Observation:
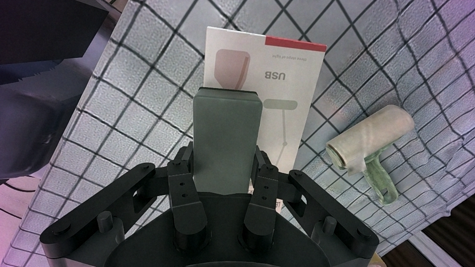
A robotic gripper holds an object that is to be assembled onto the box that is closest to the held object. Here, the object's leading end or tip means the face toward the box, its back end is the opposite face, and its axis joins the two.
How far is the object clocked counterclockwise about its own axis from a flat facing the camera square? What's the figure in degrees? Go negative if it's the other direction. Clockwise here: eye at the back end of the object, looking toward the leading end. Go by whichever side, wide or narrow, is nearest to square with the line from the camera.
-3
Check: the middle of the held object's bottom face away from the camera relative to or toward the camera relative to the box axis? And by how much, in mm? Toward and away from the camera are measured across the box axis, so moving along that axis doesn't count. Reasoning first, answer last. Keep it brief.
Leading end at [223, 146], box at [251, 149]
Gap along the axis ≈ 3.6 mm
Pushed straight on, it lands at [223, 145]
Its miss has a component of 12.0 px toward the camera
Scale that way ≈ 0.87 px/mm
Offset = 12.0 / 0.87 = 13.8 mm
Final answer: 13.8 mm toward
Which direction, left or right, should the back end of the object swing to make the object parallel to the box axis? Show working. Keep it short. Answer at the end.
Leading end at [223, 146]
30 mm back along its center line: [223, 166]
If it were straight, that would be at [226, 165]
The difference has a component of 3.1 px left
At about 1.25 px/mm, that's 3.1 / 1.25 = 2.5 mm
Its back end leans asin(2.5 / 30) = 5° that way, so its leading end points right
Final answer: Right
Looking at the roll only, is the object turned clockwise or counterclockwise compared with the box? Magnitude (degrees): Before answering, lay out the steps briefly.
Across its leading end, its midline runs from [198, 145] to [248, 148]
Matched to the box, that would run from [198, 145] to [248, 148]
So it's rolled about 0°
Final answer: 0 deg
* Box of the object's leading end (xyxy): [198, 86, 257, 191]
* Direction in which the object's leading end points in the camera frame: [-0.05, -0.45, 0.89]
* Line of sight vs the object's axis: 31 deg
